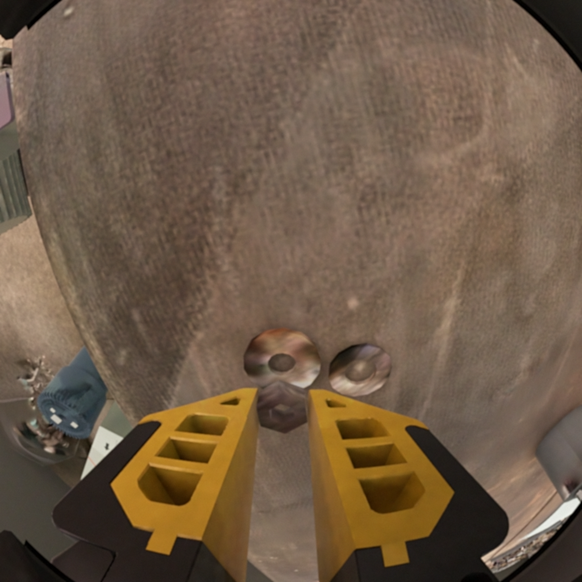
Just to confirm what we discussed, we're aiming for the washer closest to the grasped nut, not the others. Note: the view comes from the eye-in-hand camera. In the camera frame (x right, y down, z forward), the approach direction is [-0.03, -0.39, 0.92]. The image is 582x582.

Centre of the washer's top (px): (282, 364)
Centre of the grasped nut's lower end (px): (282, 401)
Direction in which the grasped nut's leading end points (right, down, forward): [-0.01, -0.31, 0.95]
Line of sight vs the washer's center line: 37°
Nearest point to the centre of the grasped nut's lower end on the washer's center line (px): (282, 400)
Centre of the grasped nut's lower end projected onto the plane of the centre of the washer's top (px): (282, 365)
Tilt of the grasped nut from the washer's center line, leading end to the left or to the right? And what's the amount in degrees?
Right, 1°
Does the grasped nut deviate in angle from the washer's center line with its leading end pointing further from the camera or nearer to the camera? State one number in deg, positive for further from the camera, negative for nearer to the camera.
5
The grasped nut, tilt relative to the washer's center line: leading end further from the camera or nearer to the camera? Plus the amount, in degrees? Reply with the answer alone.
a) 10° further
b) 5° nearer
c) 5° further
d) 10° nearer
c
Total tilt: 5°
